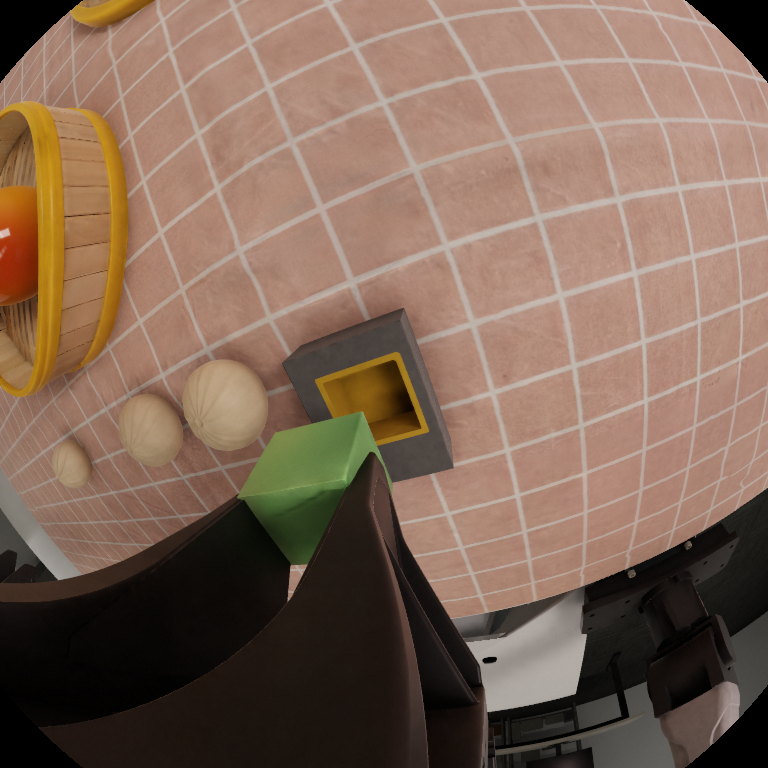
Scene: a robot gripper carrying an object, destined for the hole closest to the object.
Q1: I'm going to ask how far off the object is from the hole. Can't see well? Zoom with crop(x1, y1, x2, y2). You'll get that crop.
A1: crop(230, 290, 550, 610)
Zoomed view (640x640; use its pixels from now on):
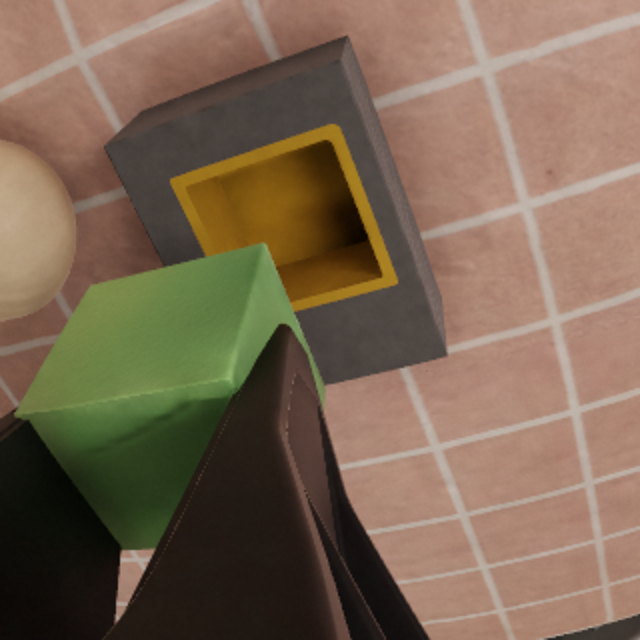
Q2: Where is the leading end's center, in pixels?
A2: (210, 340)
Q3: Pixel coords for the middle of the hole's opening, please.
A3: (285, 232)
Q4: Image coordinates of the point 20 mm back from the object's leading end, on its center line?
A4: (190, 418)
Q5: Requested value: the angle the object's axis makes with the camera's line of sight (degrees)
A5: 41
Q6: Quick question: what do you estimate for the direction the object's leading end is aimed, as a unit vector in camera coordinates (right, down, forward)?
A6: [0.04, -0.45, 0.89]
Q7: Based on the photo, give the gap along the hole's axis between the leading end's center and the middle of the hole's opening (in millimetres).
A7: 38
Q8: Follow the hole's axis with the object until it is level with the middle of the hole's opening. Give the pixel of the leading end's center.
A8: (249, 241)
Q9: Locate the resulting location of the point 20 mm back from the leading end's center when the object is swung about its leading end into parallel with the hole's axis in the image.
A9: (181, 413)
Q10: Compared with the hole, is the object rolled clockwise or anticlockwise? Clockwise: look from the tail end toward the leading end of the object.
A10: Clockwise
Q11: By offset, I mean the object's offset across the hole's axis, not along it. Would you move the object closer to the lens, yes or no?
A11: Yes
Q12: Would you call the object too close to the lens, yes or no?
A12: No
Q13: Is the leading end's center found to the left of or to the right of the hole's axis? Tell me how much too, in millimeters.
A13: 7 mm left
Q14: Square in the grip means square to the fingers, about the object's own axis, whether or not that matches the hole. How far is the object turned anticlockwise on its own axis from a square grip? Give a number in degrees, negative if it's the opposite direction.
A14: 2
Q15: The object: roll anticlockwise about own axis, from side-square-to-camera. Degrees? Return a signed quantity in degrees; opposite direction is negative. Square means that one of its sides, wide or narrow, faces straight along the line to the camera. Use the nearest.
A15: 34
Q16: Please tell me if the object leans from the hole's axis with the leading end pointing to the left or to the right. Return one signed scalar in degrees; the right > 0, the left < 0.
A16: -5
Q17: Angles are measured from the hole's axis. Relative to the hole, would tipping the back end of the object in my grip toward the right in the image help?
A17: No
